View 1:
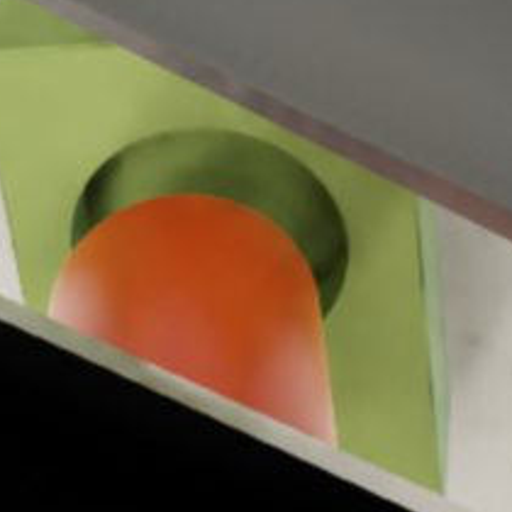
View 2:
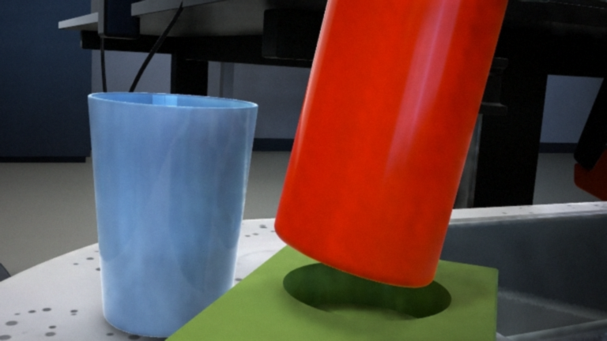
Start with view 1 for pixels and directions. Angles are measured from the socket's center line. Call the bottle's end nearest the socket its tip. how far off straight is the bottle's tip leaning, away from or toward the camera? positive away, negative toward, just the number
+12°
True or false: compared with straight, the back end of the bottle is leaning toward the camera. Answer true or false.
true
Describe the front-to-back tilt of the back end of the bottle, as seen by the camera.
Leaning toward the camera
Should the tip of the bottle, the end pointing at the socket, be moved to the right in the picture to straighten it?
Yes
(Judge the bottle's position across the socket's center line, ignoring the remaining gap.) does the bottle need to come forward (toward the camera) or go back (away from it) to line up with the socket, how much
forward, 5.7 mm
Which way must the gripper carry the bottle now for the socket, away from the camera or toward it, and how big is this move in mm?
Toward the camera, 5.7 mm.
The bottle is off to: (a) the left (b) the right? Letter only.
a
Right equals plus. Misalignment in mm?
-1.1 mm
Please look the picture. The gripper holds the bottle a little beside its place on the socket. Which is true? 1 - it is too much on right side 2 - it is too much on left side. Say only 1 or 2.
2
